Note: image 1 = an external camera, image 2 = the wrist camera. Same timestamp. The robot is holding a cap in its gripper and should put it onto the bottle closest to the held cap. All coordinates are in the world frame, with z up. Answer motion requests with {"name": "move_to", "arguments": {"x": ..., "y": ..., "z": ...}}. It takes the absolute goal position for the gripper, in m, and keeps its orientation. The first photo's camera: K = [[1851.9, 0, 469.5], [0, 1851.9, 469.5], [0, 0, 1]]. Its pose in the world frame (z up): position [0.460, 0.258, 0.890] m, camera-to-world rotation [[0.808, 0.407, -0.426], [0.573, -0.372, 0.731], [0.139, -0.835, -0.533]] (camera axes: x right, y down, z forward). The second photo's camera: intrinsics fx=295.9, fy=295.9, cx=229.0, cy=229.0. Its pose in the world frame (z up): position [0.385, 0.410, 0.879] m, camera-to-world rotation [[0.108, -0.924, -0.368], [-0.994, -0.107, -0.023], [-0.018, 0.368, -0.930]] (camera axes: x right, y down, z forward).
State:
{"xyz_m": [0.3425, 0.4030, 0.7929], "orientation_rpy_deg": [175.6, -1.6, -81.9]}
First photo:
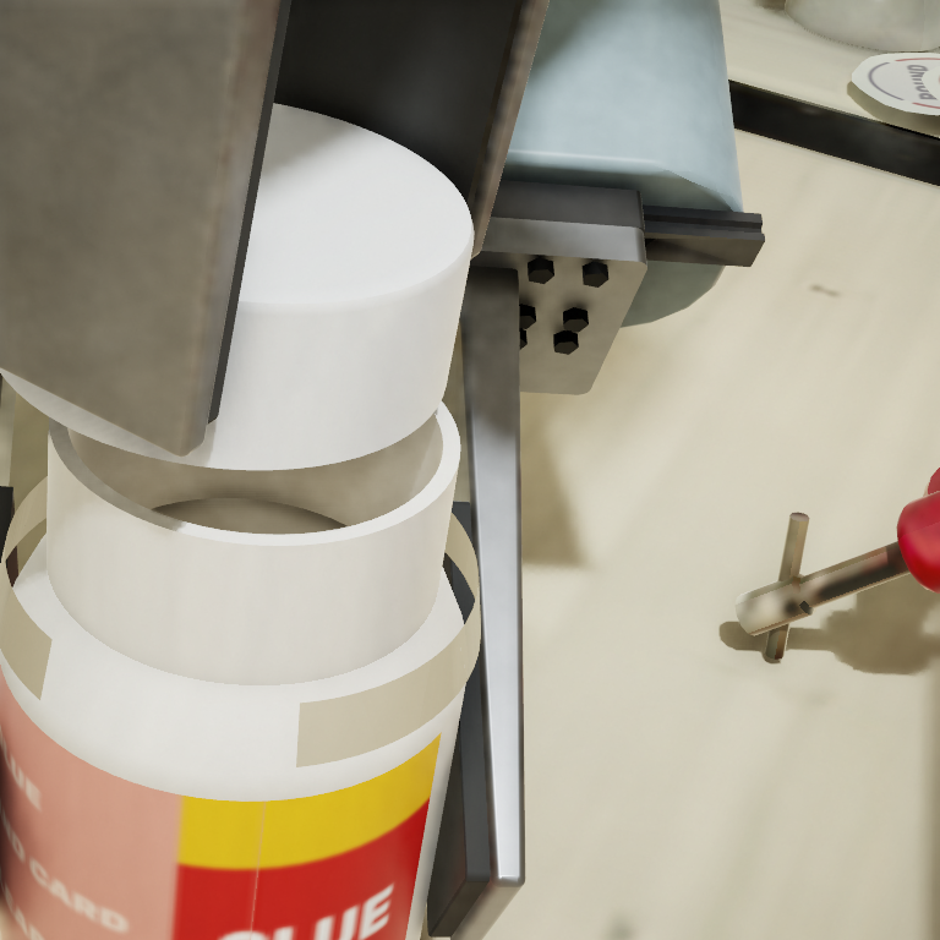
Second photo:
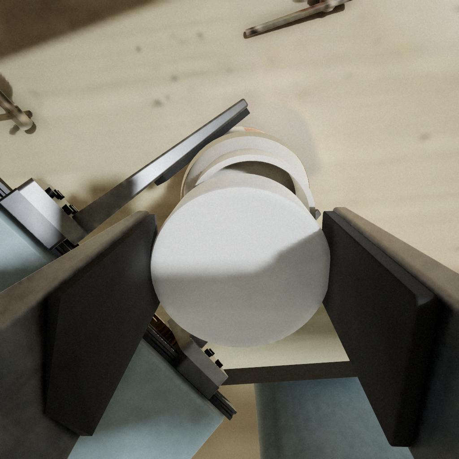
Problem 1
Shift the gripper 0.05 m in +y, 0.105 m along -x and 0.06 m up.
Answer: {"name": "move_to", "arguments": {"x": 0.2375, "y": 0.4530, "z": 0.8529}}
